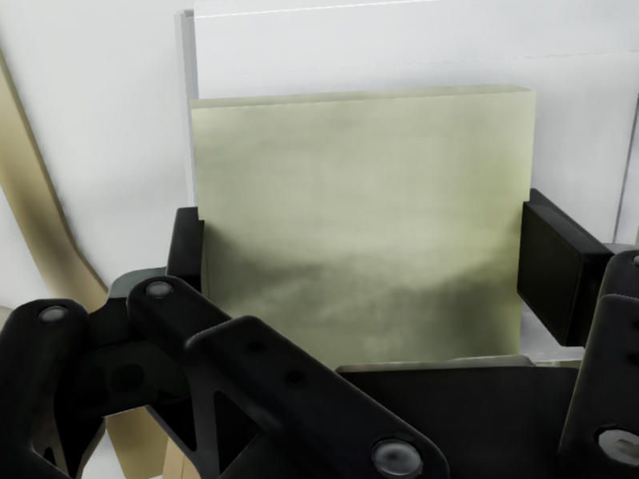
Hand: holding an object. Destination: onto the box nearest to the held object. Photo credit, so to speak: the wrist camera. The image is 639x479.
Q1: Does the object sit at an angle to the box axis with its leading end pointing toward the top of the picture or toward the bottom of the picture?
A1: down
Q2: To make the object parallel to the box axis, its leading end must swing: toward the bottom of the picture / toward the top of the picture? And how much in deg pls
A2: 6 degrees up
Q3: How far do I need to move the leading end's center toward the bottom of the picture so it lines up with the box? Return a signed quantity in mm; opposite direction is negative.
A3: -7
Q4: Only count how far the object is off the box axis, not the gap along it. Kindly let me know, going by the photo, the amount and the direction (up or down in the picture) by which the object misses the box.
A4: Down, 7 mm
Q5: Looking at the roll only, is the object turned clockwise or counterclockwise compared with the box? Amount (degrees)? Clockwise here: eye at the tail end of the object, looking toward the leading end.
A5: 0 degrees
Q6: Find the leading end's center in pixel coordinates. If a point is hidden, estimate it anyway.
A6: [349, 244]
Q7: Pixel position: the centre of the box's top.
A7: [412, 200]
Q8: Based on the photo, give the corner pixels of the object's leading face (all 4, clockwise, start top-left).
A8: [190, 99], [506, 81], [490, 372], [210, 386]
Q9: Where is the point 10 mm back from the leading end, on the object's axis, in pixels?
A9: [356, 254]
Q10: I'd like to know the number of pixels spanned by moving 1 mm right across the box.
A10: 3.7
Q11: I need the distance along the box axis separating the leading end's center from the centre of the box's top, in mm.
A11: 14
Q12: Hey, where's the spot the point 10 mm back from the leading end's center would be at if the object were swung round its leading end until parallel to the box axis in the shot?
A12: [355, 258]
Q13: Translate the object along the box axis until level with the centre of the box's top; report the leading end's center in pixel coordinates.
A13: [340, 226]
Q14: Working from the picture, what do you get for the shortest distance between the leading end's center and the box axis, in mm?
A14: 20
